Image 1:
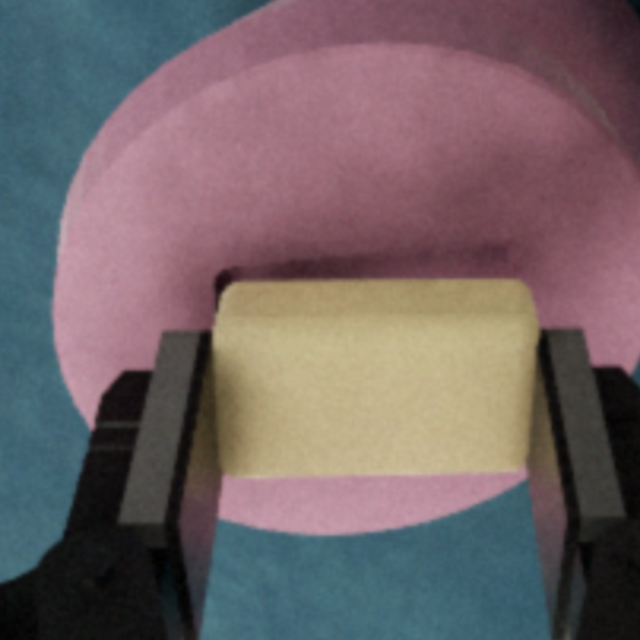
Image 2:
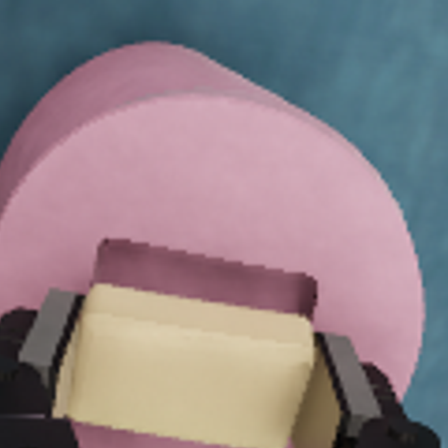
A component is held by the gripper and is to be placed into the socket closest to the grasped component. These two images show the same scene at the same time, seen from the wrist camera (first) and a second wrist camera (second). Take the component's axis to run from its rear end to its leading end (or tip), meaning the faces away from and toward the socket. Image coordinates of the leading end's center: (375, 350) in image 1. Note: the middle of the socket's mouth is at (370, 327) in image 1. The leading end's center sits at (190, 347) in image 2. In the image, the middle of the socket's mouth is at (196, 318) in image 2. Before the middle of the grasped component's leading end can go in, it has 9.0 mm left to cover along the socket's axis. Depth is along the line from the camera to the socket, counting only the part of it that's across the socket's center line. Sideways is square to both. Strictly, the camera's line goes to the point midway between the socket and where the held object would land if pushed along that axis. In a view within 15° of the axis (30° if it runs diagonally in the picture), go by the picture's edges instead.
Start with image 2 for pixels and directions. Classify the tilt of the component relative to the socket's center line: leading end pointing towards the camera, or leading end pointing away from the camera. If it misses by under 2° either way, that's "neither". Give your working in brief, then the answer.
If it were straight, the component would be seen about 23° from end-on
It's seen about 33° from end-on
Its rear end leans 33 - 23 = 10° away from the camera, so its leading end points towards the camera
So: towards

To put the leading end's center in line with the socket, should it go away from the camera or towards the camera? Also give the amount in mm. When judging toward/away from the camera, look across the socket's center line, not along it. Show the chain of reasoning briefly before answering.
Image 2: leading end at (190, 347), socket at (196, 318)
Image 1: leading end at (375, 350), socket at (370, 327)
Let g be the gap along the axis, d the offset away from image 2's camera, and s the offset to the right in image 2
s ≈ 1.1 mm
In image 2 it looks 5.8 mm out along the axis: 0.36 g + 0.93 d - 0.01 s = 5.8
In image 1 it looks 3.4 mm out along the axis: 0.63 g - 0.73 d - 0.26 s = 3.4
Solving: g = 9.0 mm, d = 2.8 mm
So: towards, 2.8 mm

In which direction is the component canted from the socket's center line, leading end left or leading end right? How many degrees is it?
left, 10°

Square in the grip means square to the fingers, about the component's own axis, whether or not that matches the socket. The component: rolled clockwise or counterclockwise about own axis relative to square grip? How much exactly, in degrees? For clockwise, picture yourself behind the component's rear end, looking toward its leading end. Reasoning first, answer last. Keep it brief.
Across its leading end, its midline runs from (82, 329) to (297, 363)
Square in the fingers, that would run from (82, 328) to (297, 364)
So it's rolled about 0°
So: 0°

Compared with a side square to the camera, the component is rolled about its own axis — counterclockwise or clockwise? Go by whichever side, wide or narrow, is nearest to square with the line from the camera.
clockwise

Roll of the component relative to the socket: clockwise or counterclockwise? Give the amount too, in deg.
clockwise, 1°
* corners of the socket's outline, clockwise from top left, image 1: (206, 269), (523, 238), (514, 378), (226, 412)
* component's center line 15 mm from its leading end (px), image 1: (375, 405)
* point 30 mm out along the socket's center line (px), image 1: (402, 467)
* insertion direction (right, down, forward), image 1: [-0.18, -0.62, 0.76]
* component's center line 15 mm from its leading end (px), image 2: (187, 392)
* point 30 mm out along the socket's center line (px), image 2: (172, 375)
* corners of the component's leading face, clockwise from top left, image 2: (89, 277), (311, 313), (285, 411), (75, 377)
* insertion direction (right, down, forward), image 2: [0.15, -0.05, 0.99]
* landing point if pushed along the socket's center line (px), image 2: (196, 332)
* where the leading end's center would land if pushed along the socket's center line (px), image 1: (366, 312)
